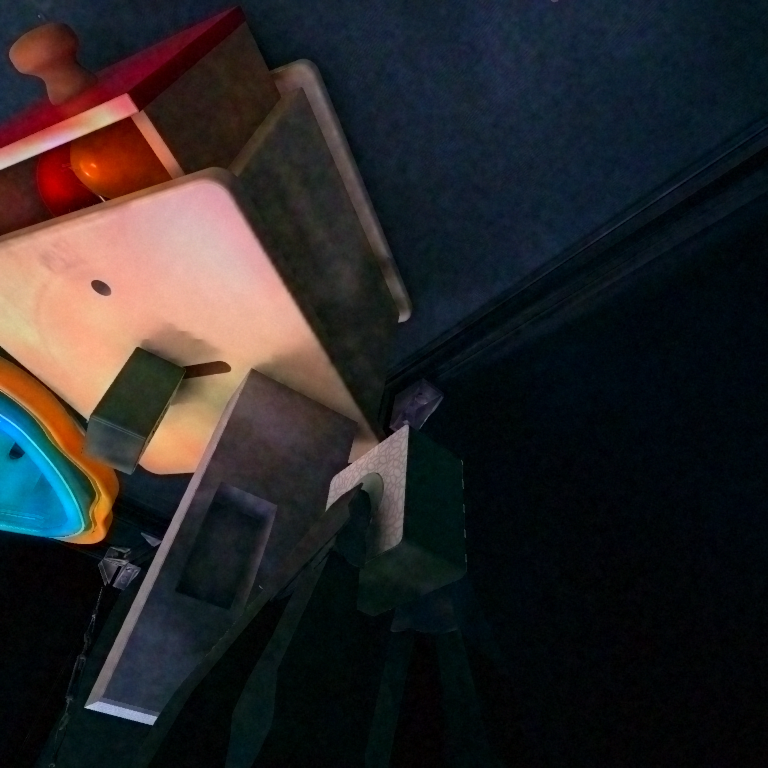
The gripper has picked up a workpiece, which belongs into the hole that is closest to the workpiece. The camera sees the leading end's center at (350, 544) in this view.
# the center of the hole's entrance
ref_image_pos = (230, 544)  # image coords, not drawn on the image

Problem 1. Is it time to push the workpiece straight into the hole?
Not yet. Tilt the workpiece's tail end 8° left and 6° down in the image, pivoting on its leading end. Shift the workpiece 25.5 mm left and 5.5 mm up in the image. Then guide it straight in.

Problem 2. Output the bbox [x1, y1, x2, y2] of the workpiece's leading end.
[309, 478, 381, 618]

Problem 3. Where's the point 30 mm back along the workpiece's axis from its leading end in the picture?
(417, 504)

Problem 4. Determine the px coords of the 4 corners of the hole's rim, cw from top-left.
(220, 480), (278, 506), (242, 615), (173, 590)

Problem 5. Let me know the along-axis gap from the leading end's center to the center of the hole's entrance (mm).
36.7 mm

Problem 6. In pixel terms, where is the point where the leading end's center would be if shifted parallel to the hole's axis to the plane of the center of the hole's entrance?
(299, 572)
